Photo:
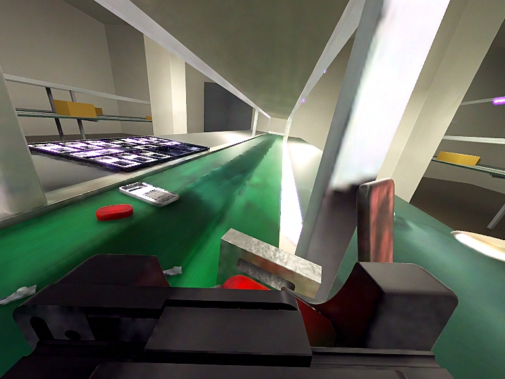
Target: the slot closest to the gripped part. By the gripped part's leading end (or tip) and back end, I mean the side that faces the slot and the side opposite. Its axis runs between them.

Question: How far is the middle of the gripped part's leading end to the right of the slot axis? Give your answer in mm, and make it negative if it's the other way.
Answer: +0.1
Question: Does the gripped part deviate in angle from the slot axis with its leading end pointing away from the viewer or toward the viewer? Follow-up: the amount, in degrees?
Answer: toward, 12°
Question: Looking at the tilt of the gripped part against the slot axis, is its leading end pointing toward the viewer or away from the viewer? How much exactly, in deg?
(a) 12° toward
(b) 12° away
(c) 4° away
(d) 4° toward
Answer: a
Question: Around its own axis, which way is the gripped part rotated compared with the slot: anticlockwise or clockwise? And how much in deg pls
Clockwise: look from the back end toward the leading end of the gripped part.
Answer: 0°
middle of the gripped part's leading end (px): (259, 286)
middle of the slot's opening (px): (263, 275)
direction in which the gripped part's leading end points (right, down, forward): [0.45, -0.47, 0.76]
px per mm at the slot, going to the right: 1.1
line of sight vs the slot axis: 49°
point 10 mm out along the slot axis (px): (260, 284)
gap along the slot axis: 12.5 mm
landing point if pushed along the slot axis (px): (264, 275)
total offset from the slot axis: 0.4 mm
